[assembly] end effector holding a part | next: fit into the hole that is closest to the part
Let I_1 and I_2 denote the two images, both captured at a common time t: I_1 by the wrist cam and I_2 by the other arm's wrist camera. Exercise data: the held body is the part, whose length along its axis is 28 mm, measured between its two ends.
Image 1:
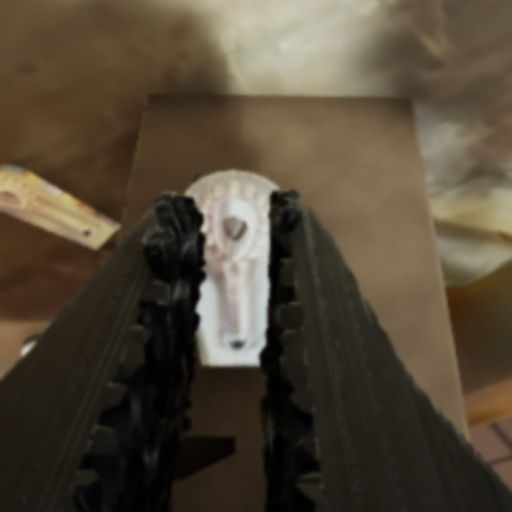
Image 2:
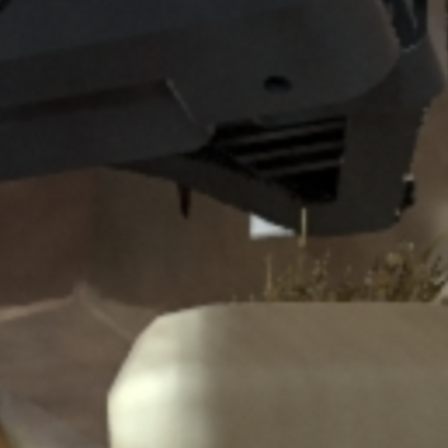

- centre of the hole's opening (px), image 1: (173, 458)
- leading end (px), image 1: (238, 362)
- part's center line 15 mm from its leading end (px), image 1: (235, 267)
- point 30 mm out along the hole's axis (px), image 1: (159, 293)
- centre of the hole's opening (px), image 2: (183, 177)
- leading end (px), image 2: (251, 215)
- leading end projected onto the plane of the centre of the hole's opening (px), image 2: (196, 229)
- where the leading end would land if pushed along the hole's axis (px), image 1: (238, 413)

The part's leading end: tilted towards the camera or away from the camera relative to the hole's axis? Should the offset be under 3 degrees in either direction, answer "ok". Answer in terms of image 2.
towards

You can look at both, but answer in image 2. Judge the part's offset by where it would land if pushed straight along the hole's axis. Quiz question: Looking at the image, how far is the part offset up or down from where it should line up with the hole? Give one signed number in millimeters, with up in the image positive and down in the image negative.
-9 mm

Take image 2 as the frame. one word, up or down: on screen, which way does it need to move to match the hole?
up

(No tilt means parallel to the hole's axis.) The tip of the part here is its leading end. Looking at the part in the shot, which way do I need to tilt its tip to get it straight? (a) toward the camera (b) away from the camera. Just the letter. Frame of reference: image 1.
b

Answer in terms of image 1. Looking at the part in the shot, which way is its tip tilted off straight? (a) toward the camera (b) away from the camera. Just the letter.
a
